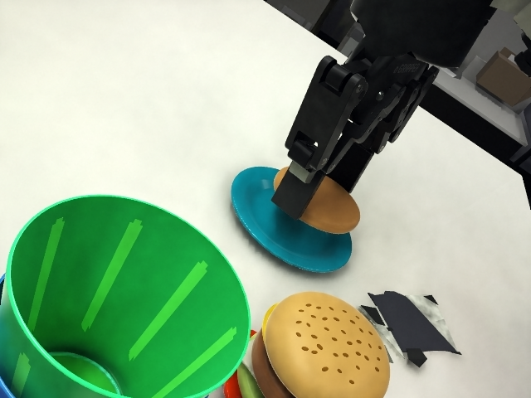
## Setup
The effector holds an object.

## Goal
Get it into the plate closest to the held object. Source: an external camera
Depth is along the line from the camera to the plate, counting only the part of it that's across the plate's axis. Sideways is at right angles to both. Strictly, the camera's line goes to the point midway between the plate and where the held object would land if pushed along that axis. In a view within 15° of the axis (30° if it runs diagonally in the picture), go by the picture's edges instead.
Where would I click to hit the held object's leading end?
(313, 204)

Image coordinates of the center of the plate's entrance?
(293, 215)

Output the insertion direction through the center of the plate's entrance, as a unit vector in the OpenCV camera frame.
[-0.49, 0.68, 0.54]

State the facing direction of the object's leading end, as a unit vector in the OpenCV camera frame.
[-0.44, 0.76, 0.48]

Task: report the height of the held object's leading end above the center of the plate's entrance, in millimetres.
18.6 mm

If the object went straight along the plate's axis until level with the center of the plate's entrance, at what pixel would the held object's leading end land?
(299, 221)

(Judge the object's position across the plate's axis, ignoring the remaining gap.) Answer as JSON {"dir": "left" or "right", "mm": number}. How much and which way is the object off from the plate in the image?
{"dir": "right", "mm": 6.3}

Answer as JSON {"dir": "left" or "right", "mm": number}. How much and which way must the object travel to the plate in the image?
{"dir": "left", "mm": 6.3}

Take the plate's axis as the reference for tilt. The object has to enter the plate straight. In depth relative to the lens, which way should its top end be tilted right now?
Toward the lens

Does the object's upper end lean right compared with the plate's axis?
no

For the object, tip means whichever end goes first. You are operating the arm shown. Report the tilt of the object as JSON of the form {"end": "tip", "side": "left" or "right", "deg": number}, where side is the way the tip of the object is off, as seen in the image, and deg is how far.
{"end": "tip", "side": "right", "deg": 5}
